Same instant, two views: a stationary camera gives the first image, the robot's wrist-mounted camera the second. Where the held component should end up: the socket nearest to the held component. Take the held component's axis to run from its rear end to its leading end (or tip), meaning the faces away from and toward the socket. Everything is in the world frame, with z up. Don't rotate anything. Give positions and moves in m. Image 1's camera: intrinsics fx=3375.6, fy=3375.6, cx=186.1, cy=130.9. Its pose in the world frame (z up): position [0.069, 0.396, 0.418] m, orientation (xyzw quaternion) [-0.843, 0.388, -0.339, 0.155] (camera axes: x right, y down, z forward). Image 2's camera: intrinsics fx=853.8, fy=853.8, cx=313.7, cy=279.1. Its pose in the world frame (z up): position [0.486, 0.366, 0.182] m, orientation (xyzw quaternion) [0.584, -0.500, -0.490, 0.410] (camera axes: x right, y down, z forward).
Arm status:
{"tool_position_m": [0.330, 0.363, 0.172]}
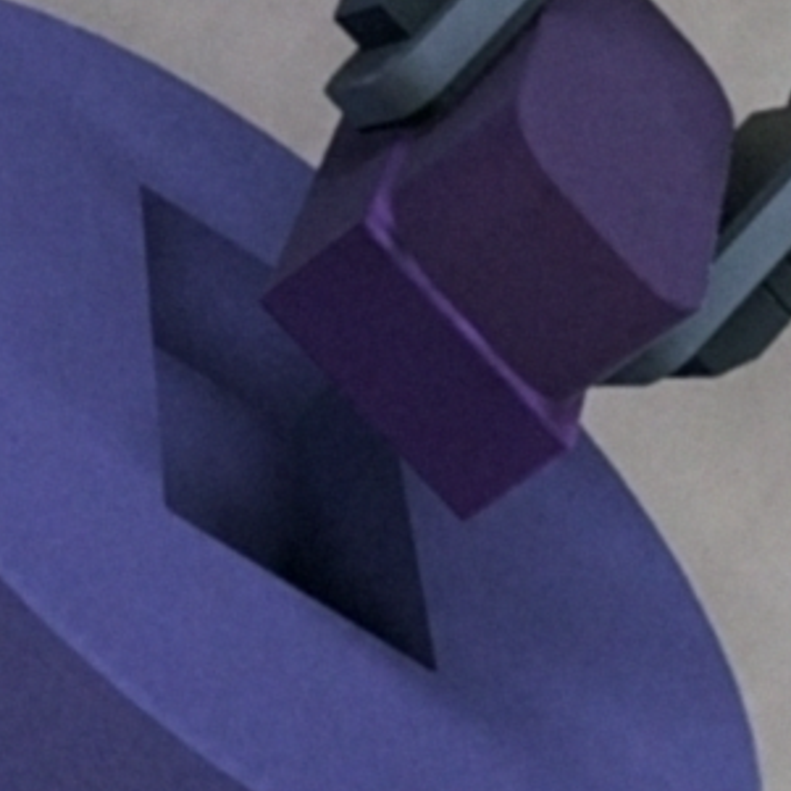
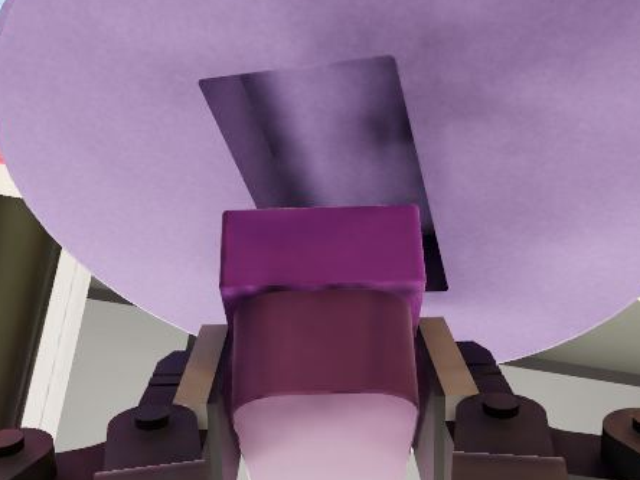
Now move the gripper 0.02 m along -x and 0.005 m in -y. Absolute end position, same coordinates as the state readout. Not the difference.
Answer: [0.310, 0.358, 0.172]
